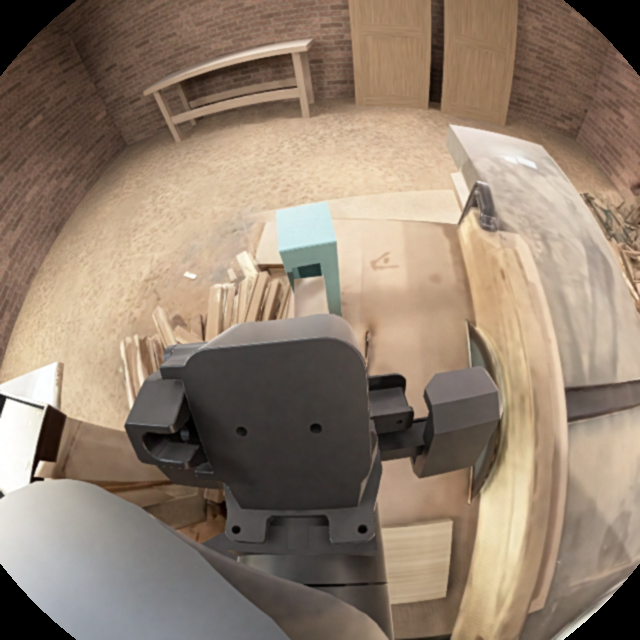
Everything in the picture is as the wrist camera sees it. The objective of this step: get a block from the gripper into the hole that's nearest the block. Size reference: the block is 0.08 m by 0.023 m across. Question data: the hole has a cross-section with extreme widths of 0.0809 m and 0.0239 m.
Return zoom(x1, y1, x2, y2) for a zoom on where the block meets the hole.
zoom(250, 210, 390, 350)
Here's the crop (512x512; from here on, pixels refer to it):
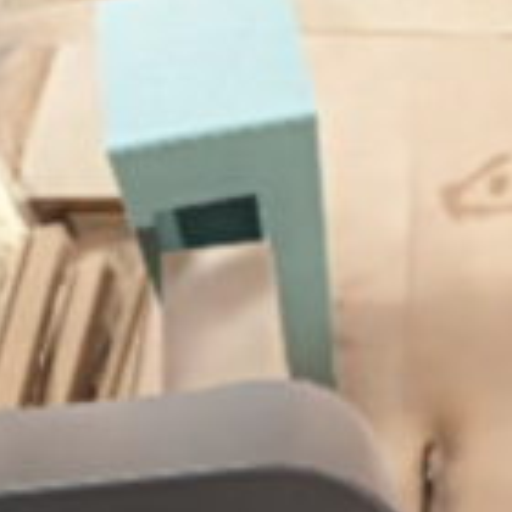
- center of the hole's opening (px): [226, 298]
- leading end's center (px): [238, 361]
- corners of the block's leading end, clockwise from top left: [162, 253], [270, 240], [297, 445], [213, 454]
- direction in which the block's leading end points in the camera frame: [-0.06, -0.81, 0.58]
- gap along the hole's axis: 21.7 mm
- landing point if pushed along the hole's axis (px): [227, 287]
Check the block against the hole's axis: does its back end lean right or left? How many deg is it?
left, 4°
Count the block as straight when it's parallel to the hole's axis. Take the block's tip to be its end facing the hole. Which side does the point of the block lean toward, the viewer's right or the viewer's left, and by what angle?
The viewer's right, 4°
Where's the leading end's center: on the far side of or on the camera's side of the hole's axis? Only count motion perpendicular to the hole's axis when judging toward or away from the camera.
camera's side
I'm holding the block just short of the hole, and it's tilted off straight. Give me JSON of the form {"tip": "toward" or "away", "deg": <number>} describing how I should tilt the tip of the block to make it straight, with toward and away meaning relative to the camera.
{"tip": "toward", "deg": 9}
